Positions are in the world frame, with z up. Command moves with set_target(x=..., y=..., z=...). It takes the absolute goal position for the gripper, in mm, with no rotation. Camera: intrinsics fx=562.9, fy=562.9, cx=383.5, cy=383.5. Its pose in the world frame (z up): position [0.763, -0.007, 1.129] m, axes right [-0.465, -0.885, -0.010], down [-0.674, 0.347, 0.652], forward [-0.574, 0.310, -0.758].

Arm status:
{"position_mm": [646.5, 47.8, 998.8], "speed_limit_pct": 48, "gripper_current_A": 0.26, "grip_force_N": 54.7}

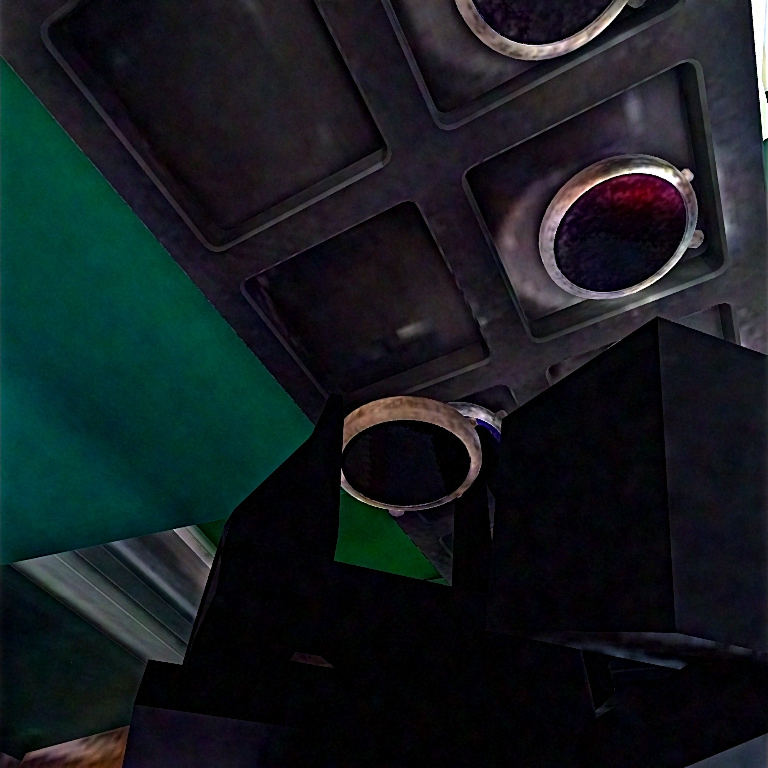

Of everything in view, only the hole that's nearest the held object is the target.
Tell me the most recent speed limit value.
48%

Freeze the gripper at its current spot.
set_target(x=646.5, y=47.8, z=998.8)

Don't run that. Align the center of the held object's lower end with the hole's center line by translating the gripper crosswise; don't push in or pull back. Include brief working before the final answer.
Now at [646.5, 47.8, 998.8]
Move by [23.8, -0.5, 0.0]
x: 646.5 + 23.8 = 670.3
y: 47.8 - 0.5 = 47.3
z: 998.8 + 0.0 = 998.8
Final answer: set_target(x=670.3, y=47.3, z=998.8)
